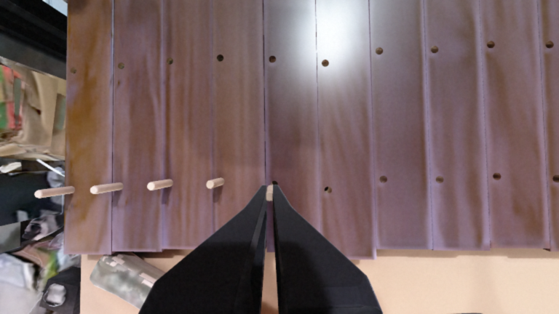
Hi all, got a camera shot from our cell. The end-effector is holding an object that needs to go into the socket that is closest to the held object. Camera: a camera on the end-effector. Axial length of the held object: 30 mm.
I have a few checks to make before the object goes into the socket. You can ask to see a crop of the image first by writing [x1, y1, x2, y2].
[200, 150, 300, 250]
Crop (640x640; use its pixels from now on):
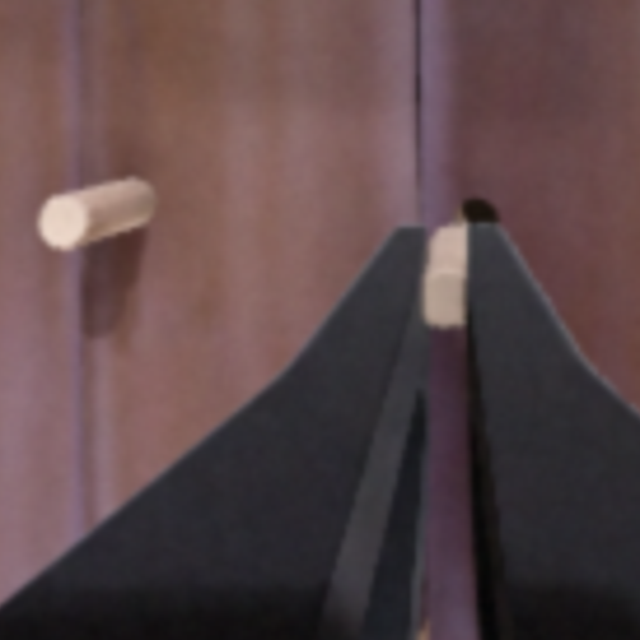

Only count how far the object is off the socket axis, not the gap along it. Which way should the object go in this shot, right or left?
It should go right.

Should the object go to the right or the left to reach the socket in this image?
The right

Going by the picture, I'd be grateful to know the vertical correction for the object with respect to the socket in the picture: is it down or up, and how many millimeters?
Up, 2.8 mm

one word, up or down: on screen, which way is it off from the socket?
down
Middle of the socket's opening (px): (475, 221)
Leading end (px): (452, 248)
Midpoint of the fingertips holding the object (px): (449, 273)
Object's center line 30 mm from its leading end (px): (445, 299)
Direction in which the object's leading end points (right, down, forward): [-0.03, 0.02, 1.00]
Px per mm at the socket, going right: 8.5
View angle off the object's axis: 9°
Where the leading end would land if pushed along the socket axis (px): (455, 245)
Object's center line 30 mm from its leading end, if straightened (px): (420, 299)
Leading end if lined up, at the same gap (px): (474, 223)
